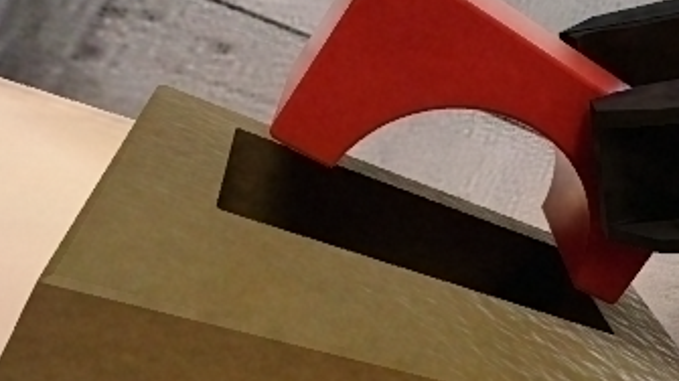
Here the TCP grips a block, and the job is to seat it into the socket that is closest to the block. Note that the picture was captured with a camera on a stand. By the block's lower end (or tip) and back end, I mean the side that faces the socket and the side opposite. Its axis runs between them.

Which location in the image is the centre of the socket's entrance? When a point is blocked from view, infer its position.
[428, 233]

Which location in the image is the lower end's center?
[452, 192]

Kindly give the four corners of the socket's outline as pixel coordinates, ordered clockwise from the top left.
[236, 126], [560, 248], [615, 335], [215, 208]

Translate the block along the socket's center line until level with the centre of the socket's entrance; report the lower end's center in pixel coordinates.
[429, 233]

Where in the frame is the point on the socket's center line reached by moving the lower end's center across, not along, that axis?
[451, 191]

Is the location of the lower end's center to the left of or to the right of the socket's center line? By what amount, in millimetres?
0 mm

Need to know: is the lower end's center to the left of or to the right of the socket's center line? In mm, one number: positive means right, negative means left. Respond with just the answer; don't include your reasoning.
0

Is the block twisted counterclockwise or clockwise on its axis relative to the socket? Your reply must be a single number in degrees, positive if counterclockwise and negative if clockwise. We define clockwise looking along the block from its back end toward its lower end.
-2.8

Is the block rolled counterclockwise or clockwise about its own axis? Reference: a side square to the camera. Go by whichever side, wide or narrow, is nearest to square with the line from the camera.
Counterclockwise

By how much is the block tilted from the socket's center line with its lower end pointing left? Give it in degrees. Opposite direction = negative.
6.3

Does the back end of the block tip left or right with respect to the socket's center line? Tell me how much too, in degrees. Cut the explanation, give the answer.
6.3° right

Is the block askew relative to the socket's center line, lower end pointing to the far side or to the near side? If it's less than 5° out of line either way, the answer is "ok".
ok

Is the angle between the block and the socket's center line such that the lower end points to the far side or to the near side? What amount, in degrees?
2.2° to the far side

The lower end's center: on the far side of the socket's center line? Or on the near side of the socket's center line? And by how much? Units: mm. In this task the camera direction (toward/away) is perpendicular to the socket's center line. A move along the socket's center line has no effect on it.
0 mm

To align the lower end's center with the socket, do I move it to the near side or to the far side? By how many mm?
0 mm
